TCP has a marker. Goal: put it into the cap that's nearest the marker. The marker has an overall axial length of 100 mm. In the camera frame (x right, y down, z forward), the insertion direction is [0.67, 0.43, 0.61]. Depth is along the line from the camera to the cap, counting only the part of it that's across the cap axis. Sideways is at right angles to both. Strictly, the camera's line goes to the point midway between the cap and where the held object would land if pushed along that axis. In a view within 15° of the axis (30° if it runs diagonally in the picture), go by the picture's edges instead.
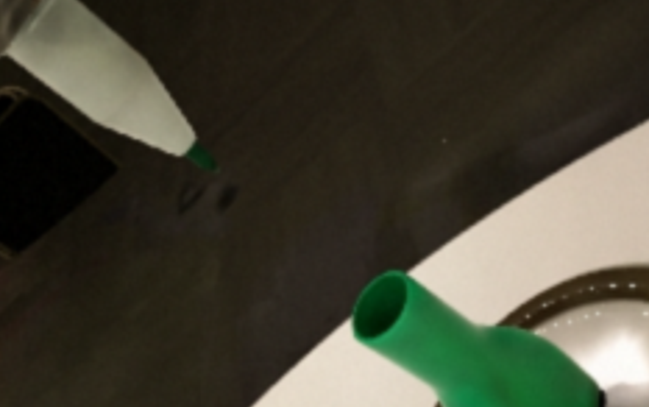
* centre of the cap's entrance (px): (380, 306)
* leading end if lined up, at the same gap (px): (217, 194)
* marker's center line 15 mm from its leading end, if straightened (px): (107, 93)
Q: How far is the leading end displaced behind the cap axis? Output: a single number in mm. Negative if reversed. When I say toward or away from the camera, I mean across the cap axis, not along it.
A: 2.5
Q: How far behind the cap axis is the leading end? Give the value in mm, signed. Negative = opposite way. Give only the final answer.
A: 2.5
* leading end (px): (220, 173)
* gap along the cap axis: 27.0 mm
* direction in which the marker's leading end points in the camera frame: [0.64, 0.50, 0.58]
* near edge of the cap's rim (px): (398, 319)
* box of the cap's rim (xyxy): [354, 274, 407, 338]
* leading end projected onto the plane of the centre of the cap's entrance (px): (381, 285)
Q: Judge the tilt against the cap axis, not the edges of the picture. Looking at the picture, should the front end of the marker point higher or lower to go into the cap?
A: higher
